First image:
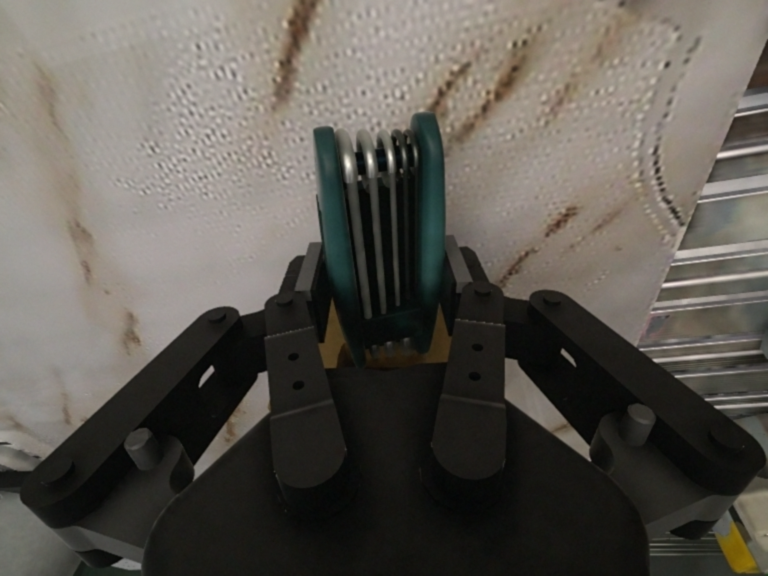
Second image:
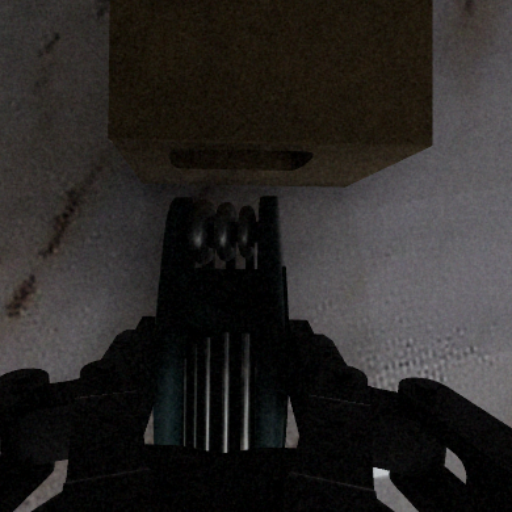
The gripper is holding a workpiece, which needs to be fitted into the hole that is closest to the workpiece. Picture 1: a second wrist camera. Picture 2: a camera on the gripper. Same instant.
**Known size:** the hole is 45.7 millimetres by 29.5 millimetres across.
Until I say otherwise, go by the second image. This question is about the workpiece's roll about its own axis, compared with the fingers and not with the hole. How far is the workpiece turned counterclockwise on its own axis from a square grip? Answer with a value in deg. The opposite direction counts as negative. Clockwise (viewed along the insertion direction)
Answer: 11.6
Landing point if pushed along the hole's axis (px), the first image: (390, 364)
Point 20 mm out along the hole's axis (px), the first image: (378, 342)
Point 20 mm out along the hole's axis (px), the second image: (238, 221)
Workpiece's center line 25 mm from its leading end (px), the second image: (224, 273)
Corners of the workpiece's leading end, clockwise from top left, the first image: (351, 349), (419, 334), (426, 352), (356, 368)
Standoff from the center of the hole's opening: 12 mm
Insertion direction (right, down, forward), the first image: [0.05, 0.69, 0.72]
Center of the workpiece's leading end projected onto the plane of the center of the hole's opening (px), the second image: (225, 161)
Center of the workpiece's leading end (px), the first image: (388, 351)
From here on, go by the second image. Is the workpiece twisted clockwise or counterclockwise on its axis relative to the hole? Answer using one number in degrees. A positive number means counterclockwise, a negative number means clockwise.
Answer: 15.5
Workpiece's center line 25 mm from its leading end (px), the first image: (387, 318)
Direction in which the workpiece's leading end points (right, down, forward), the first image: [0.04, 0.69, 0.73]
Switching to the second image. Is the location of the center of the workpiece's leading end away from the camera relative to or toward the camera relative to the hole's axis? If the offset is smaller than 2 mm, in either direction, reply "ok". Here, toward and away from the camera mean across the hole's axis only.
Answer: ok
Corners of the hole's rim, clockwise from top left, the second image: (165, 148), (320, 151), (297, 170), (171, 168)
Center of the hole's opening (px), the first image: (381, 365)
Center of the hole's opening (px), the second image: (239, 160)
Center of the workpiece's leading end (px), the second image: (225, 197)
